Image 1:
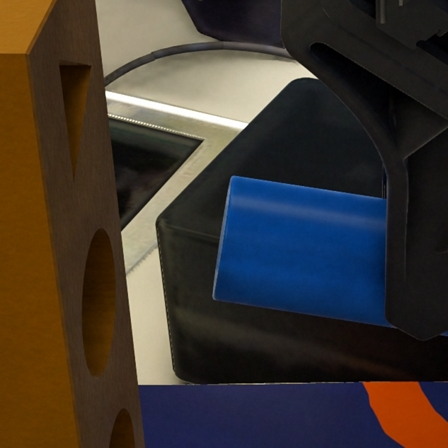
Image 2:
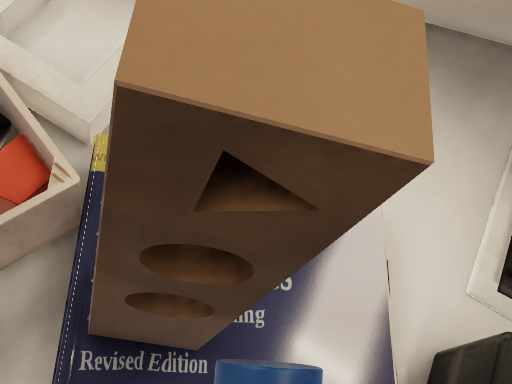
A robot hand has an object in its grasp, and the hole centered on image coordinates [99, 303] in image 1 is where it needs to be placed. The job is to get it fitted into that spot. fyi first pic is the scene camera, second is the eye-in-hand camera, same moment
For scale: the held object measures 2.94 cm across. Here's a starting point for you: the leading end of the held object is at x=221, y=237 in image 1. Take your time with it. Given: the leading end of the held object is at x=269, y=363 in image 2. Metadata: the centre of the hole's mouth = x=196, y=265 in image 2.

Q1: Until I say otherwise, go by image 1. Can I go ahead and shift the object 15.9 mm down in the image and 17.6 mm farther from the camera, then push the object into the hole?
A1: Not yet. That move goes the wrong way. Tilt the object's tail end 7° up in the image and 11° closer to the camera, pivoting on its leading end. Shift the object 15.9 mm down in the image and 17.6 mm closer to the camera. Then slide it straight in.

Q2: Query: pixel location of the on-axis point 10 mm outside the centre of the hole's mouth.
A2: x=142, y=304

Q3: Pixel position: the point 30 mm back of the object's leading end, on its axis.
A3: x=348, y=257

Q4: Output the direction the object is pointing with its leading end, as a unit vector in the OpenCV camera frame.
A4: [-0.99, -0.15, 0.03]

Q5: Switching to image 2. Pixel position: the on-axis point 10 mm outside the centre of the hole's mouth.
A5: x=191, y=299

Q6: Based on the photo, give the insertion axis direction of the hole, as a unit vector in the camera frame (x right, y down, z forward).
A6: [0.09, -0.89, 0.45]

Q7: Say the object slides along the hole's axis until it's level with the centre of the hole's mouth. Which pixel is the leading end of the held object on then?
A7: x=276, y=277

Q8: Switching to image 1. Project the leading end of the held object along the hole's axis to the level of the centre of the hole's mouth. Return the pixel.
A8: x=117, y=234
